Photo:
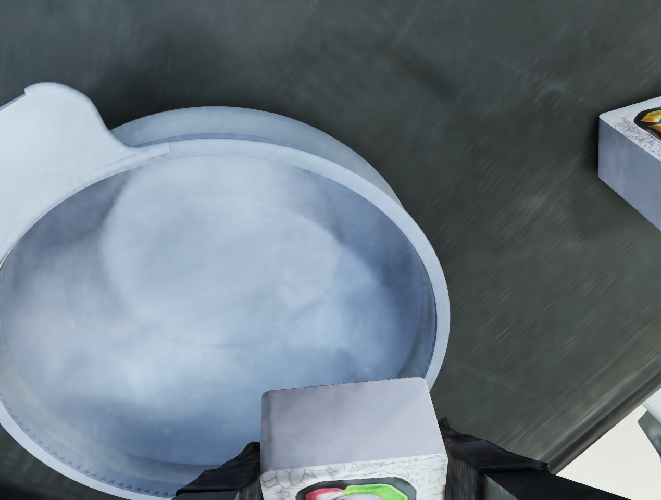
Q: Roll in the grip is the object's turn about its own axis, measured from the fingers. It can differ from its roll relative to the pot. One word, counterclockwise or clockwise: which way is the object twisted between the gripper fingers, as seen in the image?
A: counterclockwise
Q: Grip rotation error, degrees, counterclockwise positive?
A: +2°
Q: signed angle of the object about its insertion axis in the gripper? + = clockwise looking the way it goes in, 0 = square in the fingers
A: -2°
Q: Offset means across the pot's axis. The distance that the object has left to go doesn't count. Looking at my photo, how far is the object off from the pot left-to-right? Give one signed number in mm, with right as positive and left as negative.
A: +28 mm
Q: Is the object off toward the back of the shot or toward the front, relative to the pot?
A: Toward the back
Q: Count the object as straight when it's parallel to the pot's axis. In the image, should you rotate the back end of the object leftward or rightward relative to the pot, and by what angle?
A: Rightward, 4°
